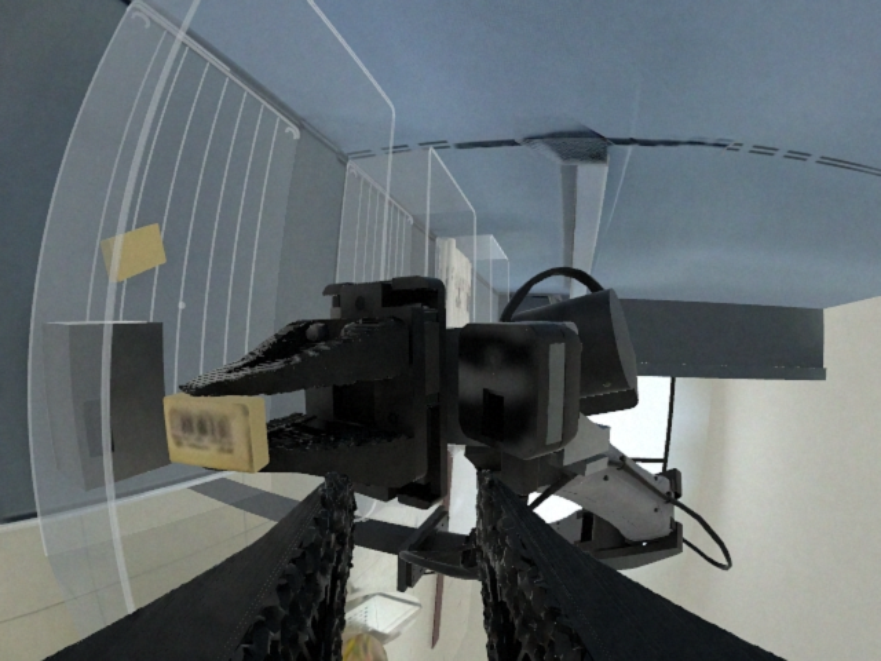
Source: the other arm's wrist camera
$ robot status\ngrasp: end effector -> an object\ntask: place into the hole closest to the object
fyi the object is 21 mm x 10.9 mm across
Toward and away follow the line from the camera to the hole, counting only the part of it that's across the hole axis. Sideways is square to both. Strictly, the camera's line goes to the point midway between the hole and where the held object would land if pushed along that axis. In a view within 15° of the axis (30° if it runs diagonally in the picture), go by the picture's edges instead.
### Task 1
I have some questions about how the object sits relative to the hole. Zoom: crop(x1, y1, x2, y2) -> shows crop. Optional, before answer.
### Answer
crop(20, 230, 270, 480)
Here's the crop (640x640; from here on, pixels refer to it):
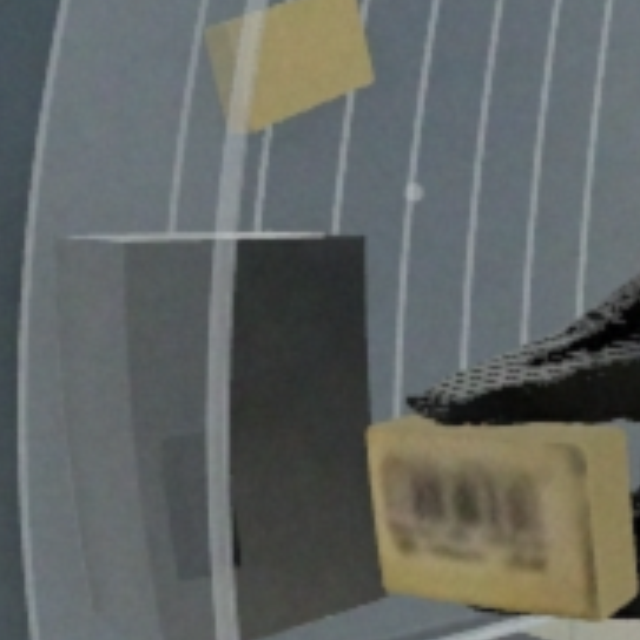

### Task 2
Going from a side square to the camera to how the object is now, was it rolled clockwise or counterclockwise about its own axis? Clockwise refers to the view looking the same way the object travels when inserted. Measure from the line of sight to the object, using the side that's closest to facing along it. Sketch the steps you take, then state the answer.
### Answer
Across its leading end, its midline runs from (388, 418) to (406, 581)
Square to the camera, that would run from (403, 418) to (392, 584)
So it's rolled about 17° counterclockwise
So: Counterclockwise

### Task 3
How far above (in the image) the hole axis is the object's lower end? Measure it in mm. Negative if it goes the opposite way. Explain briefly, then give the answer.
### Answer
Leading end at (396, 501), hole at (201, 505)
Gap along the axis ≈ 52.9 mm
Pushed straight in, it lands at (211, 438)
Its miss has a component of 65.8 px up in the image
Scale that way ≈ 6.2 px/mm
Offset = 65.8 / 6.2 = 10.6 mm
So: 10.6

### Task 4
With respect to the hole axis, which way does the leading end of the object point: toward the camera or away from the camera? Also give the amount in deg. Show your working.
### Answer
Leading end at (396, 501)
30 mm back along its center line: (599, 523)
If it were straight, that would be at (559, 548)
The difference has a component of 39.5 px away from the camera
At about 5.95 px/mm, that's 39.5 / 5.95 = 6.6 mm
Its back end leans asin(6.6 / 30) = 13° that way, so its leading end points toward the camera
So: Toward, 13°

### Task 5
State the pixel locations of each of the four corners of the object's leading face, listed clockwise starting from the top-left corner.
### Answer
(362, 426), (413, 412), (429, 569), (381, 593)

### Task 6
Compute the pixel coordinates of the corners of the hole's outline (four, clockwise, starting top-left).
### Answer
(159, 439), (226, 428), (242, 566), (178, 583)

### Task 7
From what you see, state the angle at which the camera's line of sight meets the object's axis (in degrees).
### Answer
52°

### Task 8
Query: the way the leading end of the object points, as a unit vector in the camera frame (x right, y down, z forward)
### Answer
[-1.00, 0.00, 0.04]
